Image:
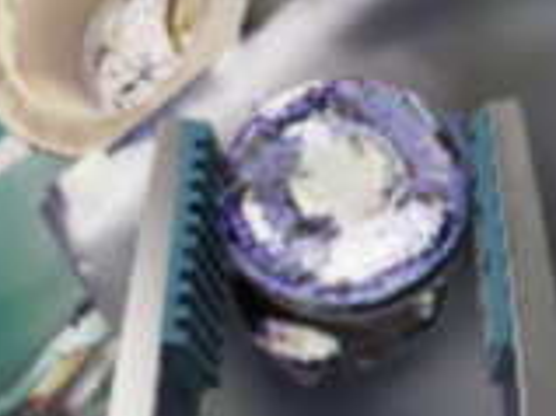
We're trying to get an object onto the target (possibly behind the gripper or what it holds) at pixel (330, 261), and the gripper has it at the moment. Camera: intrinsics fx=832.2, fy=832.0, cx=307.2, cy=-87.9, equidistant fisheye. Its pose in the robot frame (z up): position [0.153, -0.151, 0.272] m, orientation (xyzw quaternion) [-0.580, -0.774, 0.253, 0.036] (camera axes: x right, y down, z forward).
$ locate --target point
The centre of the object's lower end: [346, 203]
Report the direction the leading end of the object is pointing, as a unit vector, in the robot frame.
[0.27, -0.03, -0.96]
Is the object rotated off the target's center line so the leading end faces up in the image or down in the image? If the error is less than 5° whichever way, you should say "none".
down
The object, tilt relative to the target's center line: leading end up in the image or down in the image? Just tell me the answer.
down
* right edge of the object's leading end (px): [471, 201]
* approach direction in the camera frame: [0.24, 0.43, 0.87]
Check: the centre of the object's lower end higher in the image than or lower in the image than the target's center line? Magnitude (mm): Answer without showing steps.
10.4 mm higher
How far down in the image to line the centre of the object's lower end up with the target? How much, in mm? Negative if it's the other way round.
+10.4
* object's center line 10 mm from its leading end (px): [342, 182]
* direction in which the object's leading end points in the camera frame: [0.12, 0.65, 0.75]
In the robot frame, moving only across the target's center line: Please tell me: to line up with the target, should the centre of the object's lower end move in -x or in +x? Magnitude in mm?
11.3 mm +x
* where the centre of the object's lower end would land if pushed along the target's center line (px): [354, 207]
